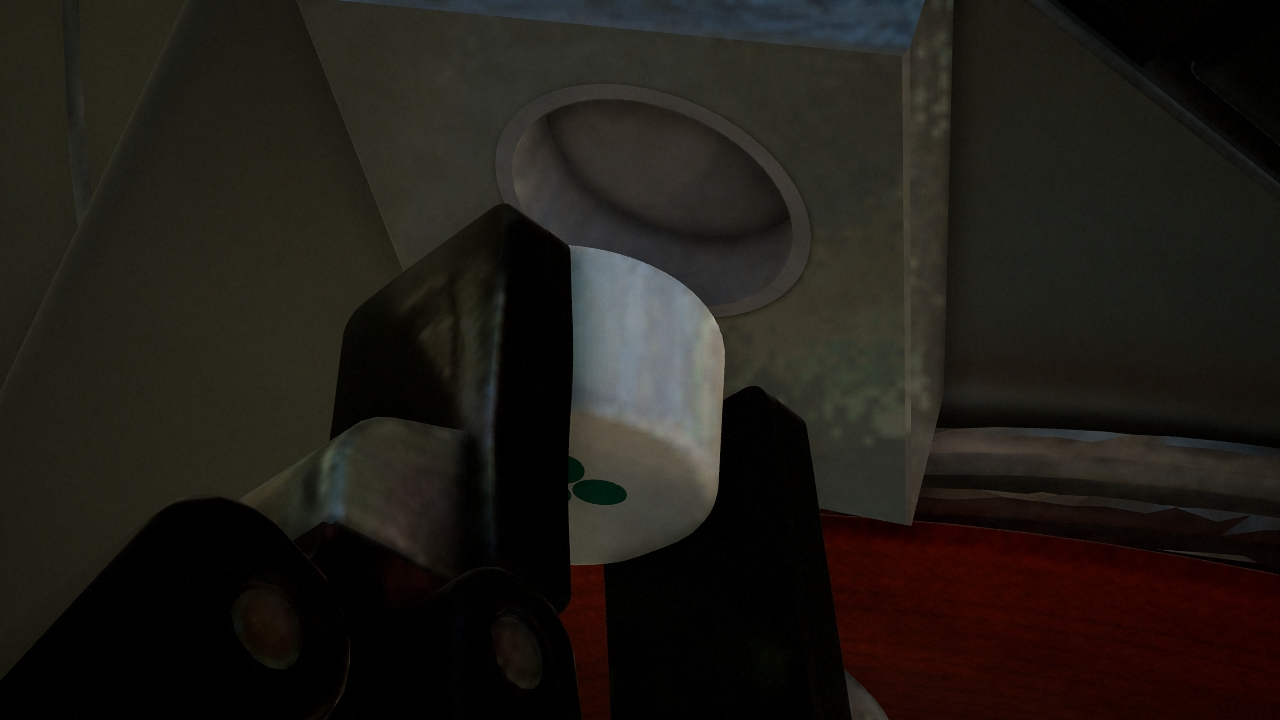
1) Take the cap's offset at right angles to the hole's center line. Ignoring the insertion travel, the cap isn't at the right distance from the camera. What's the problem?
It's too close to the camera.

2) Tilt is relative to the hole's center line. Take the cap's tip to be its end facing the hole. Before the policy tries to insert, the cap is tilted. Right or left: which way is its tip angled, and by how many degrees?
Left, 14 degrees

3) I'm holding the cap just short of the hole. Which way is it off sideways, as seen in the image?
Left.
